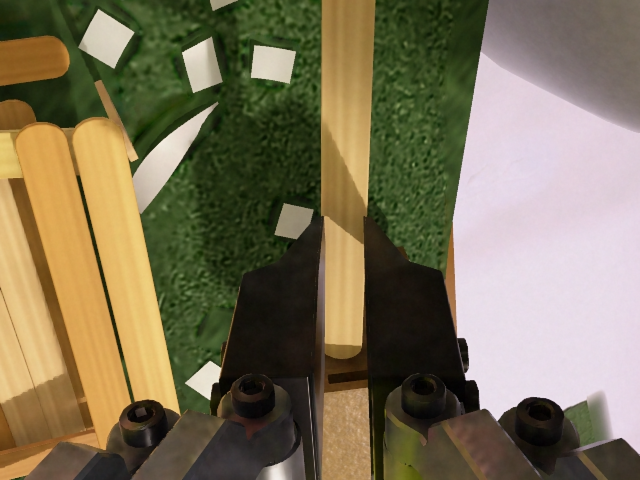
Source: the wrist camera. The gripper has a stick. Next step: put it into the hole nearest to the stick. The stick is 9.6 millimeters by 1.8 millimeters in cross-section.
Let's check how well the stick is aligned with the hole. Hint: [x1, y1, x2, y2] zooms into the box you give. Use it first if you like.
[240, 230, 430, 420]
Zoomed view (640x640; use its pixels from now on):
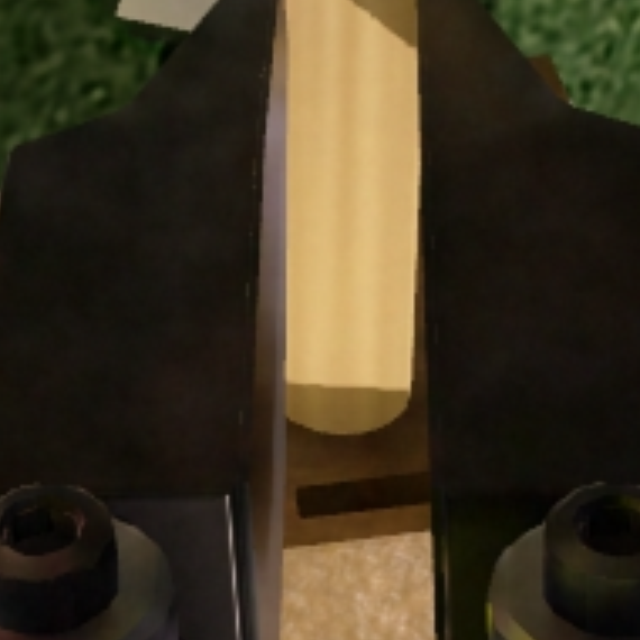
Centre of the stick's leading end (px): (340, 428)
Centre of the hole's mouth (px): (377, 493)
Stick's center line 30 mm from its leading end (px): (348, 57)
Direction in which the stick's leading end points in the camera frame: [0.00, 0.87, 0.49]
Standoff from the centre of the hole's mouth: 1.9 mm
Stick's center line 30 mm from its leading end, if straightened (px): (312, 52)
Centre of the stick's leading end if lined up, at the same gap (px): (375, 470)
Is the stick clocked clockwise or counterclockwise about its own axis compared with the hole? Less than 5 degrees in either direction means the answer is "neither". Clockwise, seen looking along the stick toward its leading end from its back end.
Clockwise
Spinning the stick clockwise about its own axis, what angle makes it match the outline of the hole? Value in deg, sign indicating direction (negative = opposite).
-9
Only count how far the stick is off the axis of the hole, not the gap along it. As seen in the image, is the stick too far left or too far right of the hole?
Too far left
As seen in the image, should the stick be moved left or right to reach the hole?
Right
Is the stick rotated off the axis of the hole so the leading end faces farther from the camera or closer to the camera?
Farther
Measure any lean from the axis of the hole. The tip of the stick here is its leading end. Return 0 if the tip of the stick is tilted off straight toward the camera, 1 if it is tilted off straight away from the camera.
1
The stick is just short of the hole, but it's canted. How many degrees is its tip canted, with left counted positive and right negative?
+4°
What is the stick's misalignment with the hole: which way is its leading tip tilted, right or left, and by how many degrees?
Left, 4 degrees
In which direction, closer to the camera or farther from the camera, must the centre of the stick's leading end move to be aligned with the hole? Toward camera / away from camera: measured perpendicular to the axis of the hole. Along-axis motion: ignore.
Closer
